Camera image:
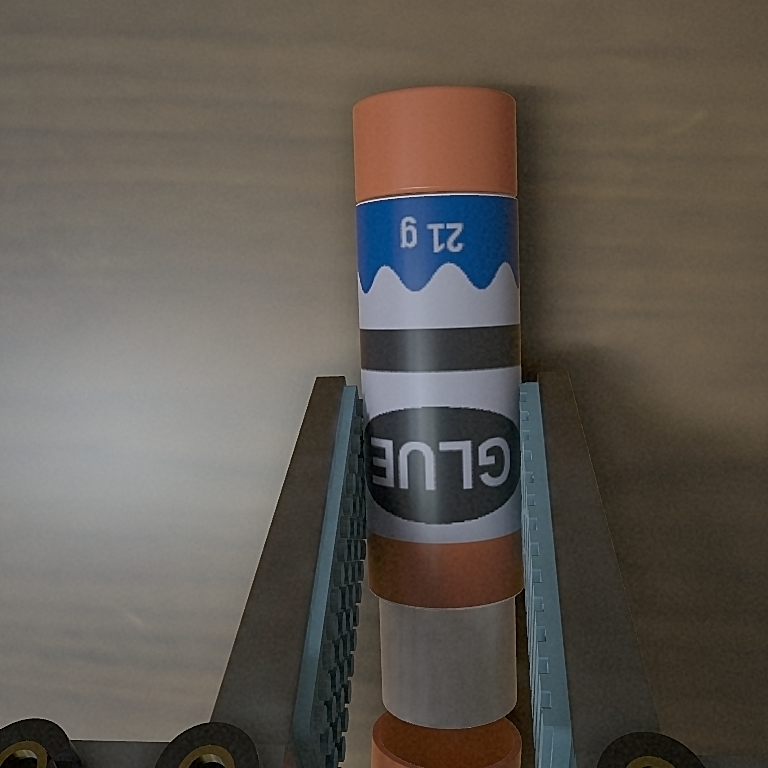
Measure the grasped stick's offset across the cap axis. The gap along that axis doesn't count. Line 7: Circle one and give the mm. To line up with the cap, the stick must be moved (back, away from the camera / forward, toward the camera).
Back, away from the camera, 3 mm

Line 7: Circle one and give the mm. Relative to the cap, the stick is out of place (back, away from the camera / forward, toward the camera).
Forward, toward the camera, 3 mm

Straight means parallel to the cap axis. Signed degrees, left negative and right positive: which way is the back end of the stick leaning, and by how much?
-4°
